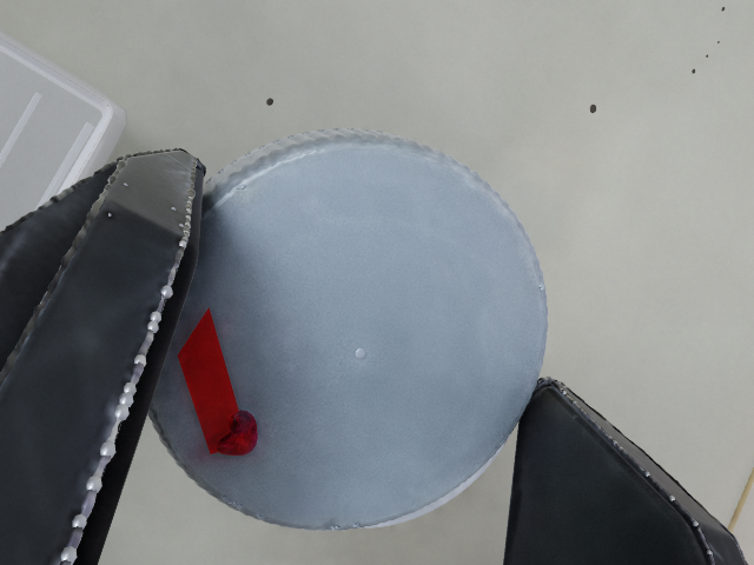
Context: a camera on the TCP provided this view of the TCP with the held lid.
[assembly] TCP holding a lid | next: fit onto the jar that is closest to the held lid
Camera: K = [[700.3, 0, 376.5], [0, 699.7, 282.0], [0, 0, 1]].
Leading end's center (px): (343, 327)
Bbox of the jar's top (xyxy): [233, 250, 528, 531]
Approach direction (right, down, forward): [-0.26, -0.26, 0.93]
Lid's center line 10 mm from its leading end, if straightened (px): (362, 354)
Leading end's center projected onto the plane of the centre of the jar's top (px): (336, 316)
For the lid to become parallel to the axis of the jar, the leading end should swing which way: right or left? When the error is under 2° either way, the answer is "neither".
neither
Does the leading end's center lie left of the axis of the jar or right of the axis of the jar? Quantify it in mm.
Left, 8 mm
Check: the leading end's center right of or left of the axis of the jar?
Left
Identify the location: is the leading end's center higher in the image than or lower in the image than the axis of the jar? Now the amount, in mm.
Higher, 13 mm
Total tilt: 0°
